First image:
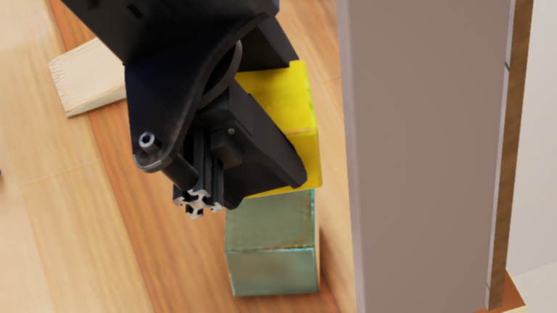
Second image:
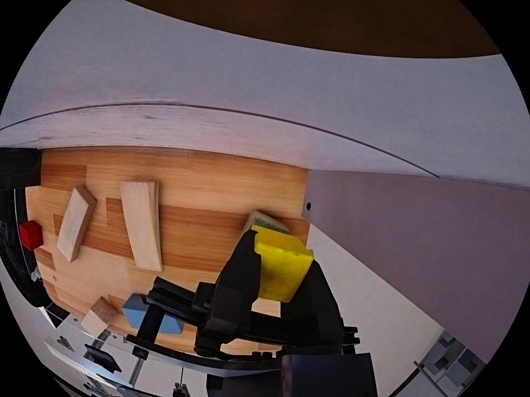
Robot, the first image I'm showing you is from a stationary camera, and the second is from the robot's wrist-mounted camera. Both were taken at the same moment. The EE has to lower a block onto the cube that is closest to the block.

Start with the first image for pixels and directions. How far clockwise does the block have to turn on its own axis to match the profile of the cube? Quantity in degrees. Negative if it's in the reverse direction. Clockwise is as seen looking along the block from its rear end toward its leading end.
8
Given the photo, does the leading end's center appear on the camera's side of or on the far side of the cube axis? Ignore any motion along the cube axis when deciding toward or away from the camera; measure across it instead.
far side
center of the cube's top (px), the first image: [269, 211]
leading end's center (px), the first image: [271, 159]
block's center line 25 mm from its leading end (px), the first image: [264, 108]
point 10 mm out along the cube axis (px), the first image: [267, 193]
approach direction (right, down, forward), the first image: [0.08, 0.60, 0.79]
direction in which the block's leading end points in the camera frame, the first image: [0.08, 0.60, 0.79]
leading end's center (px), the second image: [267, 252]
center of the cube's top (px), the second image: [265, 243]
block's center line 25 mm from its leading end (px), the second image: [275, 273]
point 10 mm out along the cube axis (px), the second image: [267, 248]
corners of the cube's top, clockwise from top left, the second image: [255, 216], [292, 233], [273, 266], [237, 252]
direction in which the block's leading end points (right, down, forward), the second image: [-0.13, -0.15, 0.98]
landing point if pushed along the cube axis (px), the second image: [263, 238]
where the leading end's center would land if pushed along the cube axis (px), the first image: [277, 203]
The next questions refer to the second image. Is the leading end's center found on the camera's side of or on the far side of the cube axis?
camera's side
